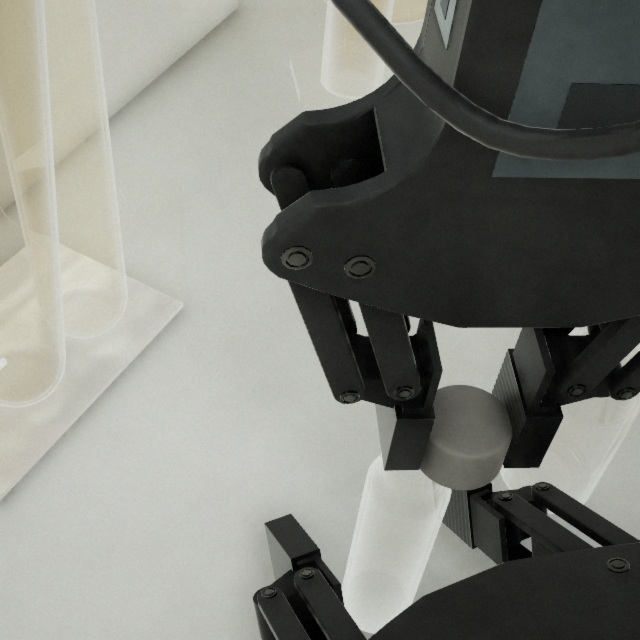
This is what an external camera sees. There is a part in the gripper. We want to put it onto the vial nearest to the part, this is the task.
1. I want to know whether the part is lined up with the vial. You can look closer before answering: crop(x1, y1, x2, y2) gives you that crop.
crop(340, 370, 570, 600)
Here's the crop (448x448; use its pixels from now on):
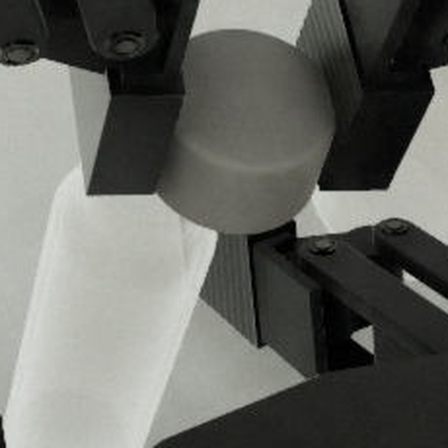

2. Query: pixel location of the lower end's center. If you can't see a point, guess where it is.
(228, 162)

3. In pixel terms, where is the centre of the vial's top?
(151, 160)

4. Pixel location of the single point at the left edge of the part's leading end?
(141, 135)

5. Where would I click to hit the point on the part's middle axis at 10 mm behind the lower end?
(244, 108)

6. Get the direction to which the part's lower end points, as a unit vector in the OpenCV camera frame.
[-0.08, 0.71, 0.70]

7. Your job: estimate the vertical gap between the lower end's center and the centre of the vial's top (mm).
4.7

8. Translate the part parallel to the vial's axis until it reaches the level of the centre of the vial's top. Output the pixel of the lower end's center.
(220, 185)

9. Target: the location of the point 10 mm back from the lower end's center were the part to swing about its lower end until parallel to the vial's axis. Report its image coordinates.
(245, 111)

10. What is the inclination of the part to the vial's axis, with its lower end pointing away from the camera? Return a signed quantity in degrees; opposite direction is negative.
-2.5

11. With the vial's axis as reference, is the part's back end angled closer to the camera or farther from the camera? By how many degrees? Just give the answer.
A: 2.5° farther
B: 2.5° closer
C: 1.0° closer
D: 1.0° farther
A

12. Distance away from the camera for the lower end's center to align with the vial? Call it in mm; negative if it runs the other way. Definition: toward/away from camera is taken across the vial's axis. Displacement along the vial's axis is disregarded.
0.4

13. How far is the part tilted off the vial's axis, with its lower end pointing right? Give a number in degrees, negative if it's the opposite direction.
0.9

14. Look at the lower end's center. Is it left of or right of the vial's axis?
right

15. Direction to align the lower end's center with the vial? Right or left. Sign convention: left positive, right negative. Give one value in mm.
8.4

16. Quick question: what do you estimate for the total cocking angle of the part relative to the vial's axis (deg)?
2.7
